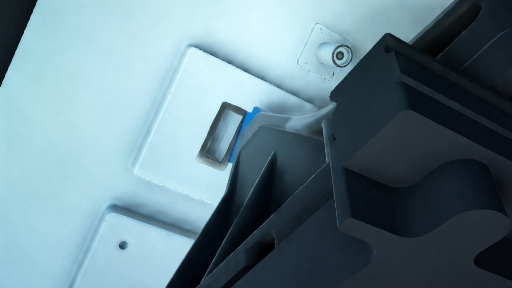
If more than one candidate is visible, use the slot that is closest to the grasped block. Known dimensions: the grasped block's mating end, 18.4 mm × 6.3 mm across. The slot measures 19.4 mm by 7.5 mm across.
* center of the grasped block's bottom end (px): (244, 140)
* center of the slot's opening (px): (223, 136)
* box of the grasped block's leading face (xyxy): [227, 112, 260, 167]
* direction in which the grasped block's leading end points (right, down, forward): [-0.38, -0.04, 0.92]
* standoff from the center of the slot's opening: 12 mm
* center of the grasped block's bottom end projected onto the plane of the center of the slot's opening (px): (235, 132)
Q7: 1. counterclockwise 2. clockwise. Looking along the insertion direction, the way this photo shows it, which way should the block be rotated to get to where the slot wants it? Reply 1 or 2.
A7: 2
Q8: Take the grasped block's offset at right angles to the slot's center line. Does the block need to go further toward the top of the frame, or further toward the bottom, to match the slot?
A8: Further toward the bottom
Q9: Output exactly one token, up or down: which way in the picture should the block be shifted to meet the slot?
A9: down
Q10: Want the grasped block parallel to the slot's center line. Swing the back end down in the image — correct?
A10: yes
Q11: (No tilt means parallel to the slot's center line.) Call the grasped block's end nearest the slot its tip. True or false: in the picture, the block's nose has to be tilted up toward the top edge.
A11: True
